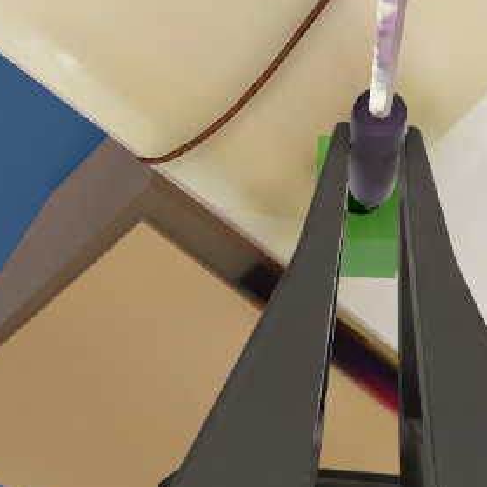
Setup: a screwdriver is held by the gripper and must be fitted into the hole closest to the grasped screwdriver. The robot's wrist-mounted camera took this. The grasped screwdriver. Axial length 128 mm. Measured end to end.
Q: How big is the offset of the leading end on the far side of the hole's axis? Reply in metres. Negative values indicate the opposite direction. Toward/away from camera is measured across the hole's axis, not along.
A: 0.000

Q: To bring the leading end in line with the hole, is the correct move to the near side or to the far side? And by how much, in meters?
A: 0.000 m

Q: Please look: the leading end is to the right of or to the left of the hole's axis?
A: Right

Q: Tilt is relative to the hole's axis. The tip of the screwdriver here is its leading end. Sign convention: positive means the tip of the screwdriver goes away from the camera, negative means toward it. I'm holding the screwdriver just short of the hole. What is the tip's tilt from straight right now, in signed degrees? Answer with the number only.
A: 5

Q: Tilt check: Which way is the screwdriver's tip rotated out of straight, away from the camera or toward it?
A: The tip is rotated 5° away from the camera.

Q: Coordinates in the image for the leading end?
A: (370, 188)

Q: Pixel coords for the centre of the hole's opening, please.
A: (360, 191)

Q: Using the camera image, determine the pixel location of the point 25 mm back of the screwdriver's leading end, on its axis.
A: (374, 157)

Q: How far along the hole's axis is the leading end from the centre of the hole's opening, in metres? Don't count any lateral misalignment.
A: 0.002 m

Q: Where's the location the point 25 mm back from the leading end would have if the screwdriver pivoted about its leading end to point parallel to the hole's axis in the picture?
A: (375, 149)

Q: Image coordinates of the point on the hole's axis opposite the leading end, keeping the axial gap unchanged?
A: (360, 188)

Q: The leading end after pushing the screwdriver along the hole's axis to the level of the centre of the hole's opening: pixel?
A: (370, 191)

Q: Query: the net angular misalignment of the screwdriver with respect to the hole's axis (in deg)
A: 5
